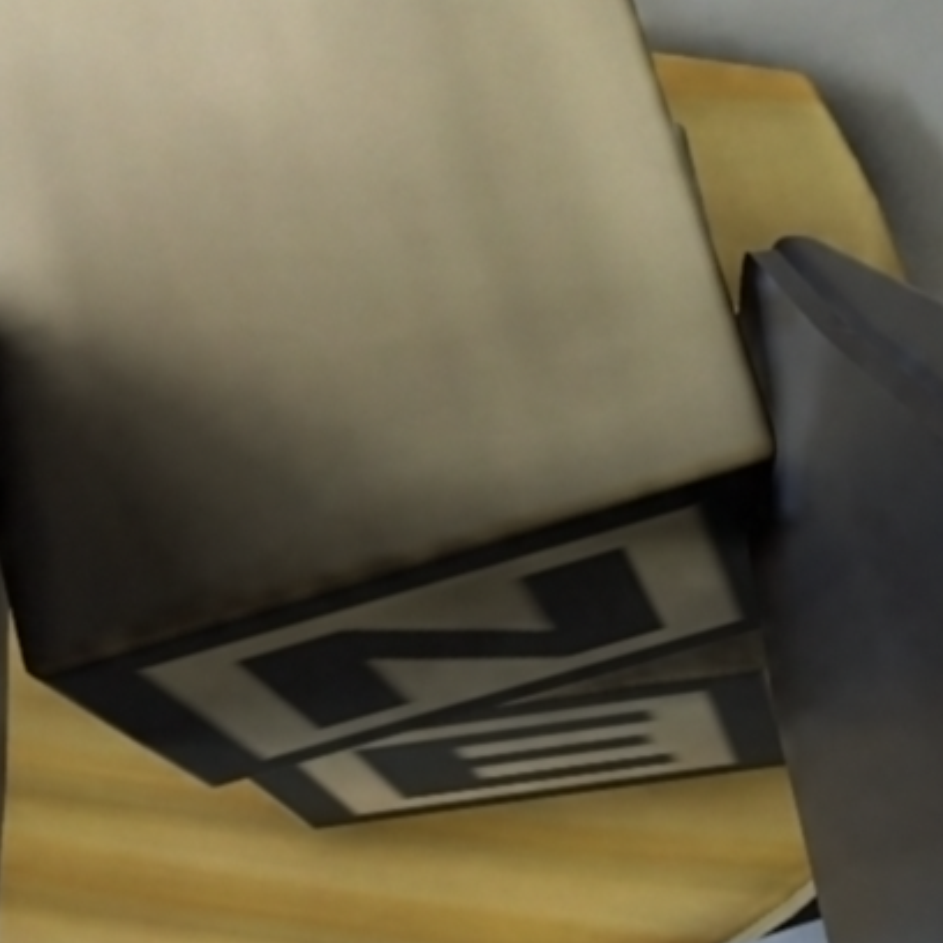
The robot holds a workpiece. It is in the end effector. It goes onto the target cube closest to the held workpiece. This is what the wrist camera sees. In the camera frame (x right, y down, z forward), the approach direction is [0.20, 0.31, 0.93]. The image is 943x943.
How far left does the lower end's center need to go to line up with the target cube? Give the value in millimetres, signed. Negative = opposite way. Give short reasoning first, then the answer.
Lower end at (425, 398), target cube at (441, 427)
Gap along the axis ≈ 15.6 mm
Pushed straight on, it lands at (473, 474)
Its miss has a component of 31.3 px right
Scale that way ≈ 19.52 px/mm
Offset = 31.3 / 19.52 = 1.6 mm
Answer: 1.6

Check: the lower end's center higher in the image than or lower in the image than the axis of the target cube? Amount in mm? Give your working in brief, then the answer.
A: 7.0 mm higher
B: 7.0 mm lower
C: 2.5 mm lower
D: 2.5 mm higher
Lower end at (425, 398), target cube at (441, 427)
Gap along the axis ≈ 15.6 mm
Pushed straight on, it lands at (473, 474)
Its miss has a component of 48.5 px toward the bottom of the picture
Scale that way ≈ 19.21 px/mm
Offset = 48.5 / 19.21 = 2.5 mm
Answer: C

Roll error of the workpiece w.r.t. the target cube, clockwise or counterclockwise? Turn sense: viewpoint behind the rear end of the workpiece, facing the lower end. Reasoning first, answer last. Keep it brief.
Across its lower end, its midline runs from (130, 489) to (726, 307)
Matched to the target cube, that would run from (123, 446) to (736, 350)
So it's rolled about 8° counterclockwise
Answer: Counterclockwise

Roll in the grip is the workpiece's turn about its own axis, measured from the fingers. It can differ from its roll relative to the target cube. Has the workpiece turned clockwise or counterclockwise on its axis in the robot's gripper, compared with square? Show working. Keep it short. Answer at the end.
Across its lower end, its midline runs from (130, 489) to (726, 307)
Square in the fingers, that would run from (122, 431) to (738, 365)
So it's rolled about 11° counterclockwise
Answer: Counterclockwise

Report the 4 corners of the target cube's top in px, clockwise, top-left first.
(137, 206), (684, 114), (772, 667), (190, 751)

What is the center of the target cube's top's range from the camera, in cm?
17.2 cm

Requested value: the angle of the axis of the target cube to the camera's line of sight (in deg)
16

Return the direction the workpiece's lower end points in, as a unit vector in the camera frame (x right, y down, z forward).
[0.19, 0.32, 0.93]

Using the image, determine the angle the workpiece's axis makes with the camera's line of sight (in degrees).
17
